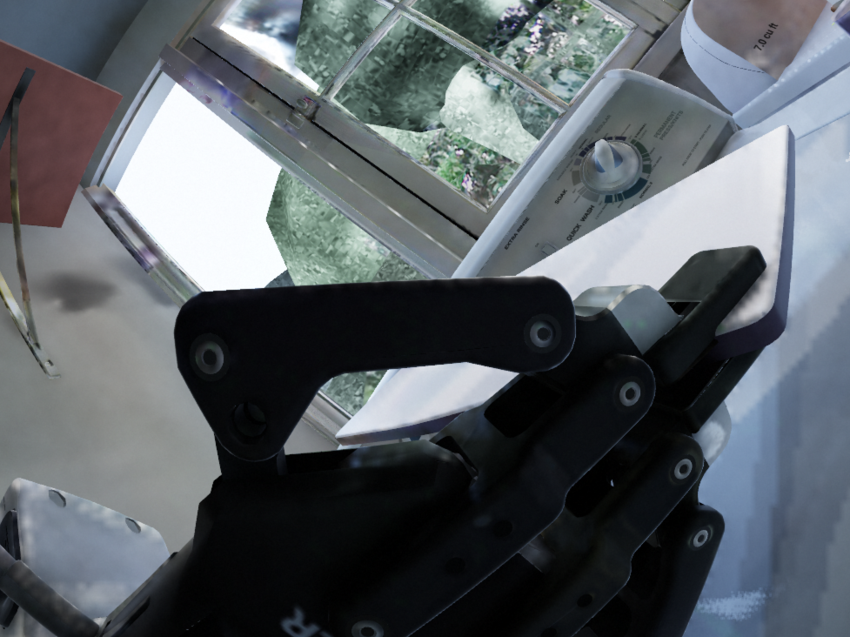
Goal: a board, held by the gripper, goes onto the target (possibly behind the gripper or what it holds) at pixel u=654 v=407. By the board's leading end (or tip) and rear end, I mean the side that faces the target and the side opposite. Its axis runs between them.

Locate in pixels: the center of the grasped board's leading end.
(528, 317)
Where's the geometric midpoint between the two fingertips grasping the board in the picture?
(742, 278)
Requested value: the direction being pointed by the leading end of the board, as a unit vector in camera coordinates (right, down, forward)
[0.60, 0.77, 0.21]
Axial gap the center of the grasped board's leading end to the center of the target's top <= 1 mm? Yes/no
No
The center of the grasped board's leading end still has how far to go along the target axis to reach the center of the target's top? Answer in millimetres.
80 mm
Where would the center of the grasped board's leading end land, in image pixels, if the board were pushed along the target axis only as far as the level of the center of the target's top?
(653, 408)
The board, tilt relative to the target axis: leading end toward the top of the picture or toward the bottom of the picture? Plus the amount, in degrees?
Down, 15°
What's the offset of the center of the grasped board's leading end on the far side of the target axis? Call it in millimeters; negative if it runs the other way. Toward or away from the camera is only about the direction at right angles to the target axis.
0
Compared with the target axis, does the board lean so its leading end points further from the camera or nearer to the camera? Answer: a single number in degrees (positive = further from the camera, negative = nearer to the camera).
10
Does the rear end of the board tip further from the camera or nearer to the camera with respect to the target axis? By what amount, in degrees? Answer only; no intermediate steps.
Nearer, 10°
